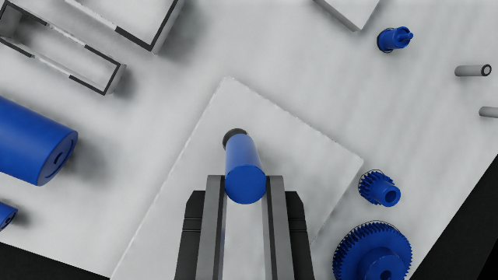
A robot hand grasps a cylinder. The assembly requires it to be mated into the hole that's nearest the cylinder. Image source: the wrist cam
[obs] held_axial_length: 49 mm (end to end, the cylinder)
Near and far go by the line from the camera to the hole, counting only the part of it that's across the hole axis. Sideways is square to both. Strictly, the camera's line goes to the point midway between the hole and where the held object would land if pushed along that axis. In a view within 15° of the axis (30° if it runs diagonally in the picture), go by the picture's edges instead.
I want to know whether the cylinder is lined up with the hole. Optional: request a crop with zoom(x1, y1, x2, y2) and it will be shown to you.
zoom(210, 100, 310, 200)
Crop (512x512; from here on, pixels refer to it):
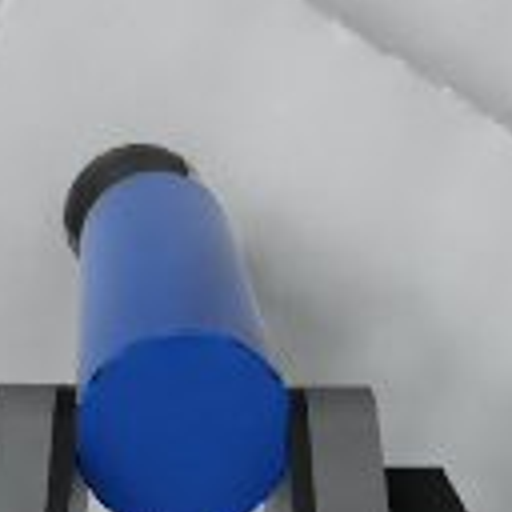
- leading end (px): (156, 243)
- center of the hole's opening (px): (138, 216)
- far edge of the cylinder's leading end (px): (193, 304)
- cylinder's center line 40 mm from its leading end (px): (177, 387)
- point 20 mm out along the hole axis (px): (166, 262)
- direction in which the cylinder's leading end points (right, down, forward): [-0.07, -0.25, 0.96]
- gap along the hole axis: 12.1 mm
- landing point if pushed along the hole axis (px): (140, 216)
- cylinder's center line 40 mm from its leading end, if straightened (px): (234, 370)

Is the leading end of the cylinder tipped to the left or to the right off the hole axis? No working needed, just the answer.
right

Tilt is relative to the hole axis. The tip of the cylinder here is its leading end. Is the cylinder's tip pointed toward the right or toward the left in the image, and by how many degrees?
Toward the right, 6°
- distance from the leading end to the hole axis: 0.2 mm
